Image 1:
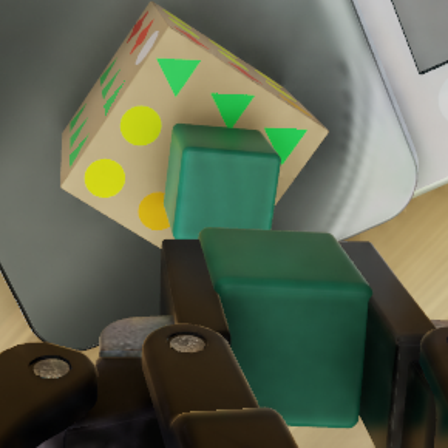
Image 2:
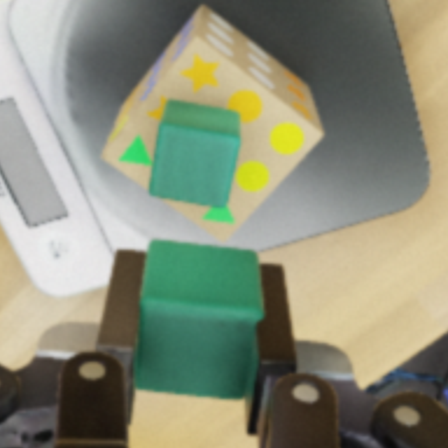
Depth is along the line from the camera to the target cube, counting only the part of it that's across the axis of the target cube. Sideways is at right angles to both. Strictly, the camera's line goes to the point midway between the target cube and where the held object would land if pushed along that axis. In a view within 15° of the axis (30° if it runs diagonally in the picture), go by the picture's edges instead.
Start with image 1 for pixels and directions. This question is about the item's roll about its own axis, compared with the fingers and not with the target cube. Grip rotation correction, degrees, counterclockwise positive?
+2°

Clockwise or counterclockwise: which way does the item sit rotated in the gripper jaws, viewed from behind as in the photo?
Clockwise

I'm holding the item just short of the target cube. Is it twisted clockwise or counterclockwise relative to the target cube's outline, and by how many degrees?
Counterclockwise, 3 degrees.

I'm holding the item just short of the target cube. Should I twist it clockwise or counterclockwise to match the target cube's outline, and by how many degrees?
Clockwise, 3 degrees.

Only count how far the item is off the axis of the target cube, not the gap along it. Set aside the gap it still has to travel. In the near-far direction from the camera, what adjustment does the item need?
Move it farther from the camera.

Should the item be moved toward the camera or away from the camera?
away from the camera

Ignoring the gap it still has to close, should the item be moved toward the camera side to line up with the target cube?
No

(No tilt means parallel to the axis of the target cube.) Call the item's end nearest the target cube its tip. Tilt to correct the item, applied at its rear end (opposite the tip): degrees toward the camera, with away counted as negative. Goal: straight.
-2°

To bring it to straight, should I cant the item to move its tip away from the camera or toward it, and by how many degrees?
Tip toward the camera, 2°

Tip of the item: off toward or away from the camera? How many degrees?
Away, 2°

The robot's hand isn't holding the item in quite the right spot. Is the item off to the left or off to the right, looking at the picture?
It's off to the left.

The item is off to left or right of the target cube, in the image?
Left

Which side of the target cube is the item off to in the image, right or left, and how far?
Left, 2.1 mm
